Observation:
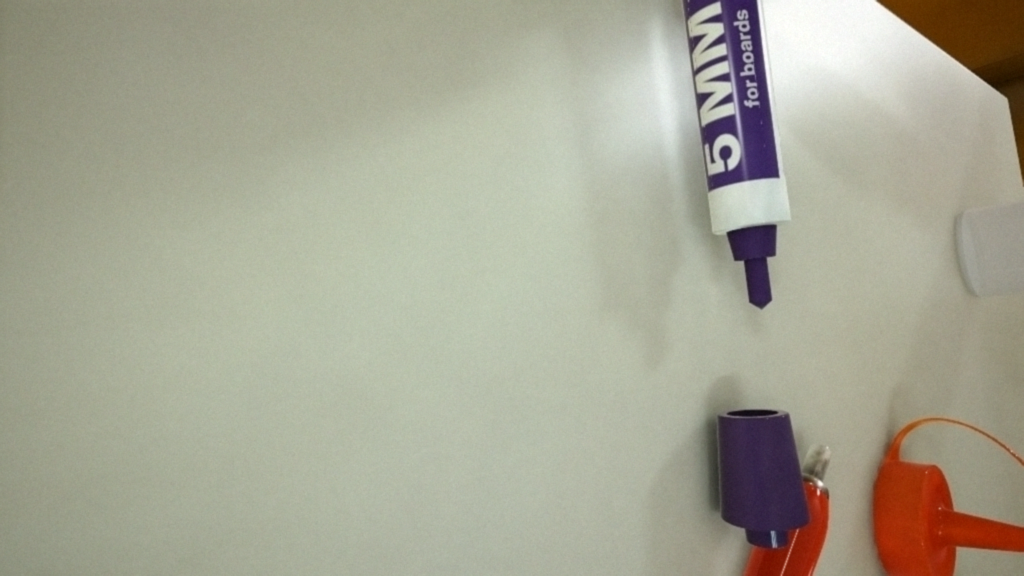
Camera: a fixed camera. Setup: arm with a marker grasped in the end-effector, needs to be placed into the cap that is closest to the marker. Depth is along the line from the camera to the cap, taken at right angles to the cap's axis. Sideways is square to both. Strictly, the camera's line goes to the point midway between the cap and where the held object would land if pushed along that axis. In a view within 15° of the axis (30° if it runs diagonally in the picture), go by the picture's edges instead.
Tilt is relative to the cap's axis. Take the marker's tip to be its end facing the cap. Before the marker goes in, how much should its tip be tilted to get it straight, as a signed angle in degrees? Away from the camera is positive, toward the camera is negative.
-4°
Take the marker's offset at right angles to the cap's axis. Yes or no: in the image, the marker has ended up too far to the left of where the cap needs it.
No
